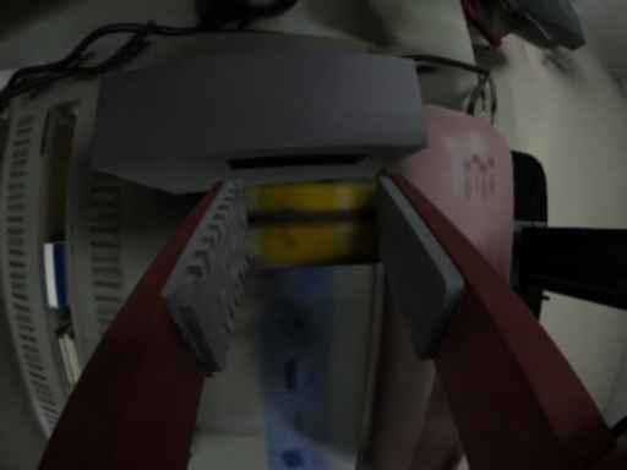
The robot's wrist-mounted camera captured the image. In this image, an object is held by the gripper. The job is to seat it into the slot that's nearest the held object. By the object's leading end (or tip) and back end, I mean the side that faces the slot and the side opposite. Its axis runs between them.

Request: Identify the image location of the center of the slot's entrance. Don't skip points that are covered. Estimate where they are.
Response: (296, 160)

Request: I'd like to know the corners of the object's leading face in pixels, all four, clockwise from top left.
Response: (243, 186), (375, 175), (368, 183), (252, 192)

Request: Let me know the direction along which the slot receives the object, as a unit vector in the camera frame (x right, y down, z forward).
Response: [-0.06, -1.00, -0.04]

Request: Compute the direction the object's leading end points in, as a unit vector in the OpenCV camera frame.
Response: [-0.07, -1.00, 0.03]

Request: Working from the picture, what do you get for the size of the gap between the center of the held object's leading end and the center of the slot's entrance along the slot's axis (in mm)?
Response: 7 mm

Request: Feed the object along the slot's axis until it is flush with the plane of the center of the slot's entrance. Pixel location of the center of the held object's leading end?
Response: (308, 160)

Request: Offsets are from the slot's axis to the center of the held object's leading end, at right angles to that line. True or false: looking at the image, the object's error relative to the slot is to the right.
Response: True

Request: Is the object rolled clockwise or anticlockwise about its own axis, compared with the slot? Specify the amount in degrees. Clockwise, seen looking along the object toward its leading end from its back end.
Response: anticlockwise, 8.6°

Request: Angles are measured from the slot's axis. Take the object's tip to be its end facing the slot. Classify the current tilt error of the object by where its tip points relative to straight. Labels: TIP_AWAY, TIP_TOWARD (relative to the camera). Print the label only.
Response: TIP_AWAY

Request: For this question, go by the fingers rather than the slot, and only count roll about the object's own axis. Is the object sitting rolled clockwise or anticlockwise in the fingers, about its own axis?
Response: anticlockwise
